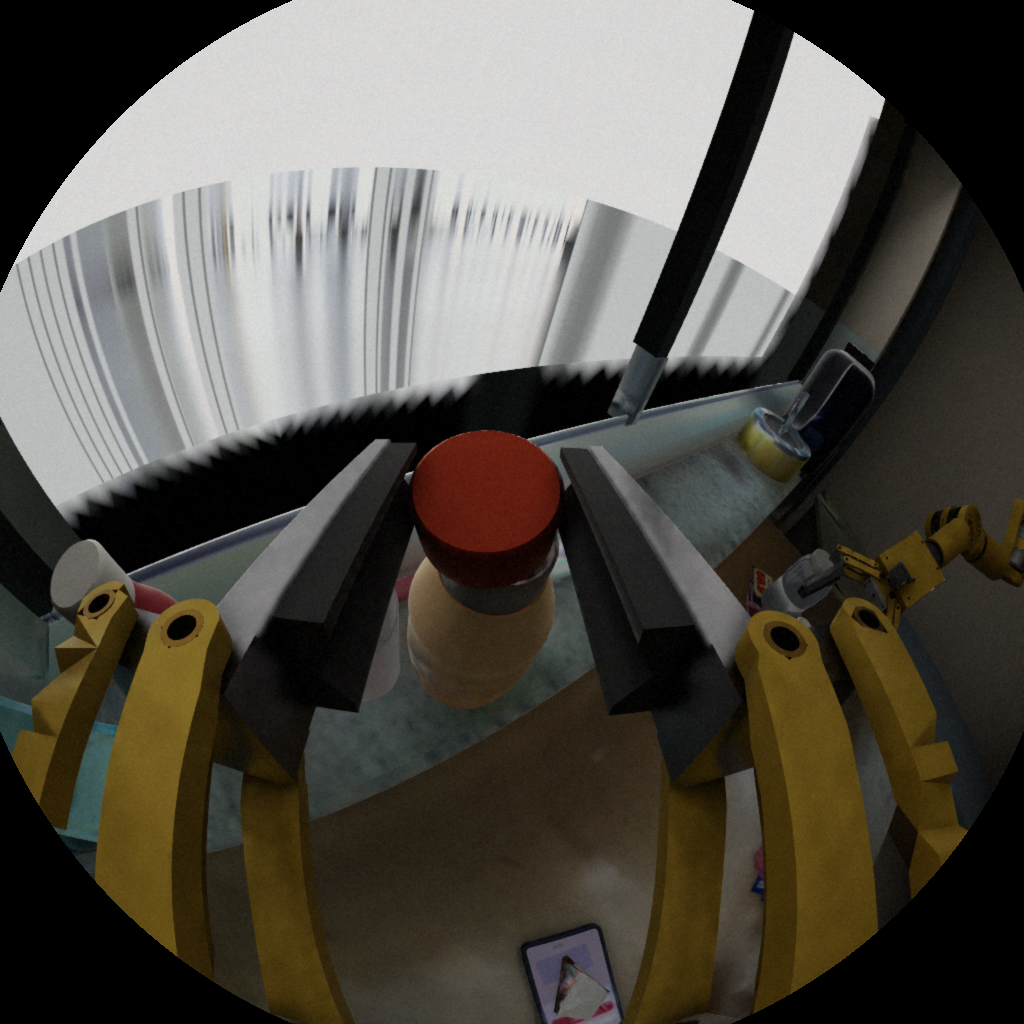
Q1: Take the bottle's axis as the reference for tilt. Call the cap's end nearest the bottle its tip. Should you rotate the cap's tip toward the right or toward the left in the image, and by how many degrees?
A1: Toward the left, 7°

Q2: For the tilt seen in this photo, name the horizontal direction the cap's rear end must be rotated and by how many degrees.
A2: Right, 7°

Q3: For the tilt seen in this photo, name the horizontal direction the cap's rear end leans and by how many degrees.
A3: Left, 7°

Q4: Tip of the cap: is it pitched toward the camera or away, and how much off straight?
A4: Away, 11°

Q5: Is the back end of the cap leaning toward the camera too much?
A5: Yes

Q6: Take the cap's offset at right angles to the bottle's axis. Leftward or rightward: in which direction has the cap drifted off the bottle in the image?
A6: Leftward

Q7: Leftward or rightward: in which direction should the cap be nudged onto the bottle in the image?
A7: Rightward

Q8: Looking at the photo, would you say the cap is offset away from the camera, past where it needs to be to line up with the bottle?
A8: No
